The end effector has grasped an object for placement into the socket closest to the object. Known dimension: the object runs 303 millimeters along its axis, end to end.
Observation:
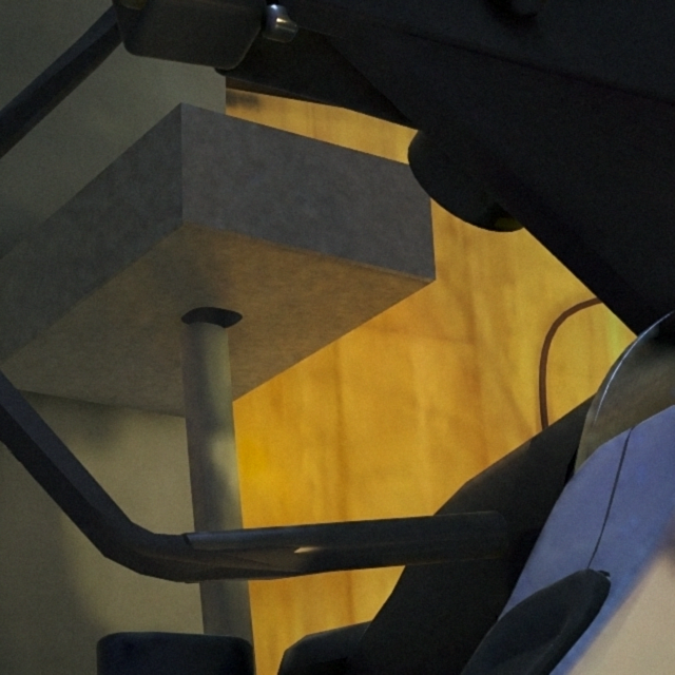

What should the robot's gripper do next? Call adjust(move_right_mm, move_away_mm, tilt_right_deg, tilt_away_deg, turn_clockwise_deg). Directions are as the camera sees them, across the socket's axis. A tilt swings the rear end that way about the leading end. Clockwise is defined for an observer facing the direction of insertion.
adjust(2.2, -1.0, -3, 7, 0)

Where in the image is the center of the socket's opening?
(211, 318)

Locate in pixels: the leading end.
(202, 330)

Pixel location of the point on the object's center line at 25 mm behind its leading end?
(210, 424)

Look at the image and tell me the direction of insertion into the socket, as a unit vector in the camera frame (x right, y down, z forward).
[-0.04, -0.93, 0.37]

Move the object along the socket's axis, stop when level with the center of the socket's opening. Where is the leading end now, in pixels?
(202, 319)

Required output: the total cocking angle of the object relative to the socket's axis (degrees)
8
